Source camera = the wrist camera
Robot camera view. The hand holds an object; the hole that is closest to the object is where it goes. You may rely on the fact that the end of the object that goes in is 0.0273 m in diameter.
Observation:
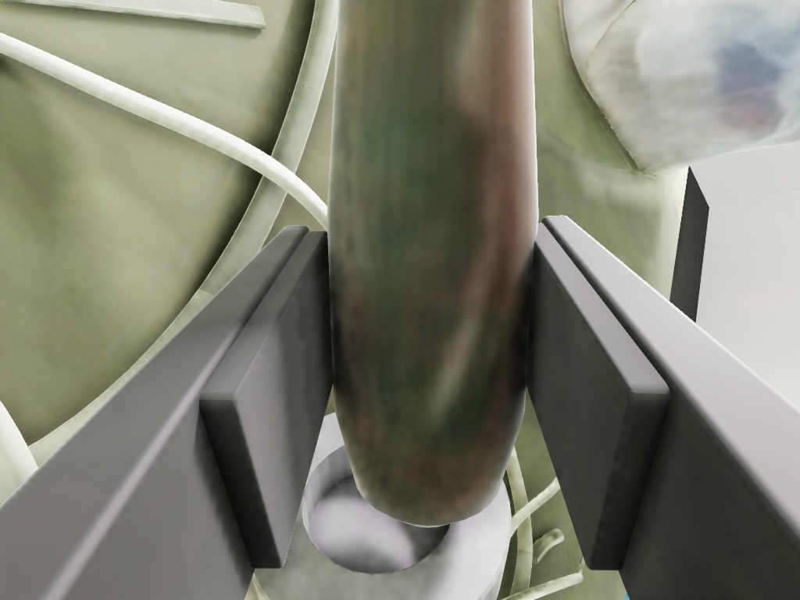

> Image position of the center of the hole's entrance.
(378, 495)
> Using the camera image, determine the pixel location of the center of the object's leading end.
(426, 502)
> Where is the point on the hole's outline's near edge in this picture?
(374, 574)
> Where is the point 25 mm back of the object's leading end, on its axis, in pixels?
(428, 380)
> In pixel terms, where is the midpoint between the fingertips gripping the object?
(425, 289)
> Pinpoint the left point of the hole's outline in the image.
(302, 495)
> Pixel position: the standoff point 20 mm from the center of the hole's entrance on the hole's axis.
(375, 421)
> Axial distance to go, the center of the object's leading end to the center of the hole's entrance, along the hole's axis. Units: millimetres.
2.7 mm
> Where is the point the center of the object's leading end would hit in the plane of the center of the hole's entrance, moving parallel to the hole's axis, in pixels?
(425, 511)
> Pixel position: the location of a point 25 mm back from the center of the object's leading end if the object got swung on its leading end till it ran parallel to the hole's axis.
(430, 403)
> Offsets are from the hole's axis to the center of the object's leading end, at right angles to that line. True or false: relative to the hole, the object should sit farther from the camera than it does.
True
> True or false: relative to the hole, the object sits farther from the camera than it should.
False
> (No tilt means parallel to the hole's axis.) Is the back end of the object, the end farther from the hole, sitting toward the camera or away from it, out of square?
Away from it
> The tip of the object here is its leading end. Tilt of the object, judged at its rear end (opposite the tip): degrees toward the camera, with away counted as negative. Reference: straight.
-14.6°
